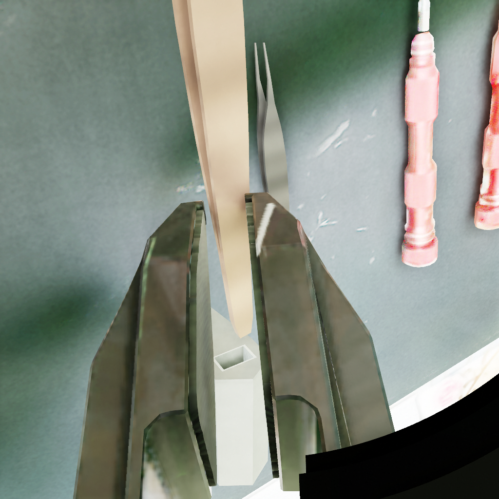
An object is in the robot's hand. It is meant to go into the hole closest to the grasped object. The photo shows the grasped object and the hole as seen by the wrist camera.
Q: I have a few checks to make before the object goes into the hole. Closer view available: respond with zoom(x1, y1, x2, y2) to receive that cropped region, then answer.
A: zoom(110, 180, 350, 420)
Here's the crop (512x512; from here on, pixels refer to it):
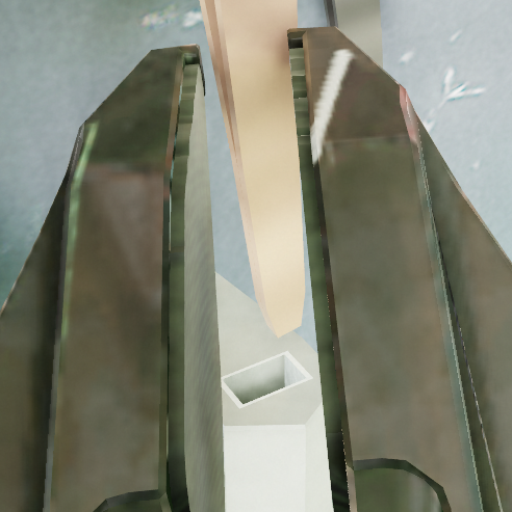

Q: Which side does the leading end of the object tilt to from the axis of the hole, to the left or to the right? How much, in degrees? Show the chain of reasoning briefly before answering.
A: Leading end at (283, 325)
30 mm back along its center line: (262, 134)
If it were straight, that would be at (282, 101)
The difference has a component of 20.6 px to the left
At about 9.66 px/mm, that's 20.6 / 9.66 = 2.1 mm
Its tail end leans asin(2.1 / 30) = 4° that way, so its leading end points to the right
So: Right, 4°

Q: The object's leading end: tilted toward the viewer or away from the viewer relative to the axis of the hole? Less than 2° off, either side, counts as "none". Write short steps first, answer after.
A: If it were straight, the object would be seen about 51° from end-on
It's seen about 40° from end-on
Its tail end leans 51 - 40 = 11° toward the viewer, so its leading end points away from the viewer
So: Away

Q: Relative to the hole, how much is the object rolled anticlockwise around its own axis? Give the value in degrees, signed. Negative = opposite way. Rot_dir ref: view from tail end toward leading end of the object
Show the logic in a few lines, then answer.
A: Across its leading end, its midline runs from (270, 332) to (297, 318)
Matched to the hole, that would run from (270, 332) to (297, 318)
So it's rolled about 0°
So: 0

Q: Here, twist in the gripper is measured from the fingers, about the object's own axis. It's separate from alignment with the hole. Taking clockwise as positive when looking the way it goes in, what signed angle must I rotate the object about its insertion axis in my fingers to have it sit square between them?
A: 29°

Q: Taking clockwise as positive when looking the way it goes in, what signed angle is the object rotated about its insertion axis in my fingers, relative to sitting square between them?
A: -29°

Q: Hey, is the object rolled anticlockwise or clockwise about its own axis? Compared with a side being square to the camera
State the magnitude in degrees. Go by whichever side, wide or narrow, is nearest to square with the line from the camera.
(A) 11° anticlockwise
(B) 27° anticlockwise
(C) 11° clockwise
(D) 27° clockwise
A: B

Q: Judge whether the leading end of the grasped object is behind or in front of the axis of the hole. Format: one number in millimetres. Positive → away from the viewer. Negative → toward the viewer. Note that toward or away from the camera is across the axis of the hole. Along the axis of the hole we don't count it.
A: -2.9

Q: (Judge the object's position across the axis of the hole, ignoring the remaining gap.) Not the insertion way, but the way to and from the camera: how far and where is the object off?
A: 2.9 mm too close to the camera
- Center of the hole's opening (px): (264, 378)
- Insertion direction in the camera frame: [0.00, 0.86, 0.51]
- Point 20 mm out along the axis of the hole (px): (262, 247)
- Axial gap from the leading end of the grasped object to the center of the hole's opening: 10.7 mm
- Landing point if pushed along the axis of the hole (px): (284, 394)
